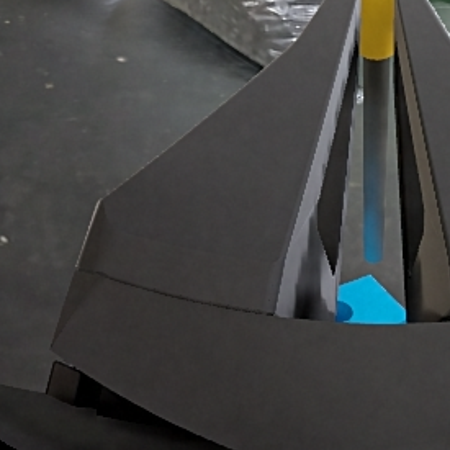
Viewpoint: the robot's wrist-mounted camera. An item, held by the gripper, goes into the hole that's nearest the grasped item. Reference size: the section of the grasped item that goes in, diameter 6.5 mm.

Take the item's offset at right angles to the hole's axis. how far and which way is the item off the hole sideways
6.4 mm right
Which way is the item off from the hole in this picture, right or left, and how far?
Right, 6.4 mm
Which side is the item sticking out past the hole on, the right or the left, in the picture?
right
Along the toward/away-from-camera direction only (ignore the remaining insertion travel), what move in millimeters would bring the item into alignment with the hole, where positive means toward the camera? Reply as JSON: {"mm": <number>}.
{"mm": 12.1}
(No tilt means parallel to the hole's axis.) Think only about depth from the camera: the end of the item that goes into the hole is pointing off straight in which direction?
Away from the camera
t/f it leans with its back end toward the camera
true
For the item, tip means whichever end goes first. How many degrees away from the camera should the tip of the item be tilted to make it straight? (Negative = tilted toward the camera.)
-10°
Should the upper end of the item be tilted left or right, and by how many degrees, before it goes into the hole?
Right, 8 degrees
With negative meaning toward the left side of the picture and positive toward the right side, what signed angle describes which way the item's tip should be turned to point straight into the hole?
-8°
